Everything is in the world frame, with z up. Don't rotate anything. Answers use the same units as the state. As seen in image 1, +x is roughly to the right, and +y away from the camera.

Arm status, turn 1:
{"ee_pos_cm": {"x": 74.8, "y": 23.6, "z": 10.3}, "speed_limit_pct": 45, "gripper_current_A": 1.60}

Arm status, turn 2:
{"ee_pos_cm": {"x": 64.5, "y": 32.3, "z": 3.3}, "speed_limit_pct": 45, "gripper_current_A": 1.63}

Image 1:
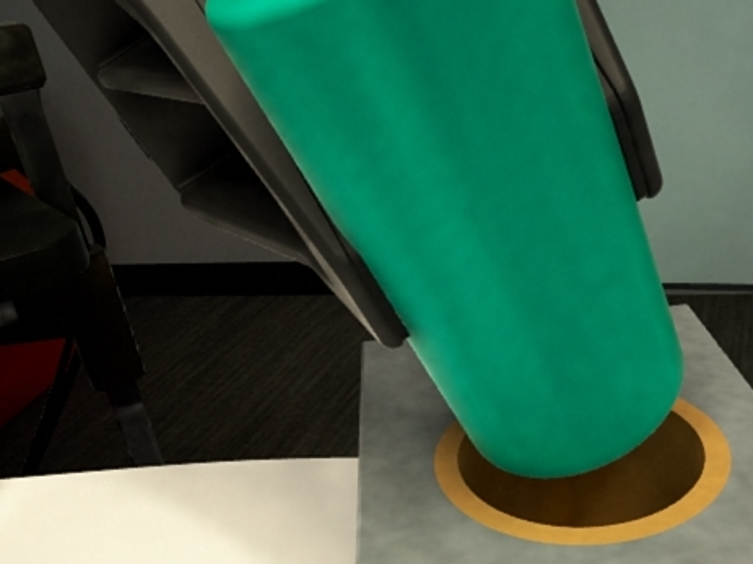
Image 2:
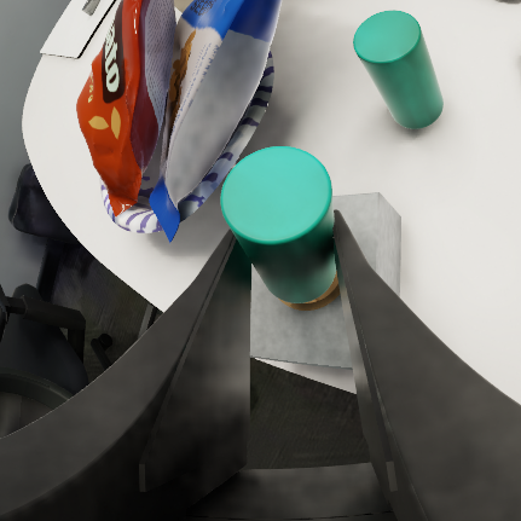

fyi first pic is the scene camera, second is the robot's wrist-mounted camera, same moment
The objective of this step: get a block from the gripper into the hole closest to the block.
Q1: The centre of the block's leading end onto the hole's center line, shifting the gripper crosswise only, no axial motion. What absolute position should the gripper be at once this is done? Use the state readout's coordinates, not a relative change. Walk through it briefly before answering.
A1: Now at {"x": 64.5, "y": 32.3, "z": 3.3}
Move by {"x": 0.1, "y": -0.3, "z": 0.0}
x: 64.5 + 0.1 = 64.6
y: 32.3 - 0.3 = 32.0
z: 3.3 + 0.0 = 3.3
So: {"x": 64.6, "y": 32.0, "z": 3.3}

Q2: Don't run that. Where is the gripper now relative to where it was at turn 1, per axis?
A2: {"x": -10.3, "y": 8.7, "z": -7.0}
